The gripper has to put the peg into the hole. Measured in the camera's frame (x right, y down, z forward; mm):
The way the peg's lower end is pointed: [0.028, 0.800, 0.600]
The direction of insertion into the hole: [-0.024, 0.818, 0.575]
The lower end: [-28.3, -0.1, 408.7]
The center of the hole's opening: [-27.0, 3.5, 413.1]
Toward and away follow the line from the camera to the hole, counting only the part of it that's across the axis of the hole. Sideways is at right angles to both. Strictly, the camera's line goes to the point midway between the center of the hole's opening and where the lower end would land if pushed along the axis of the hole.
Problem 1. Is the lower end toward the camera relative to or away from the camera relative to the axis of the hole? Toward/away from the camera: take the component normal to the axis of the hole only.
toward
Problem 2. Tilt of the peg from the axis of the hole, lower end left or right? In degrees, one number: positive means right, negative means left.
+3.1
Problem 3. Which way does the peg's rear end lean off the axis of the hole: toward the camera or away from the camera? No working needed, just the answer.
toward
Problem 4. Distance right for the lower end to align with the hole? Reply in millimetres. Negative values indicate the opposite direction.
+1.5
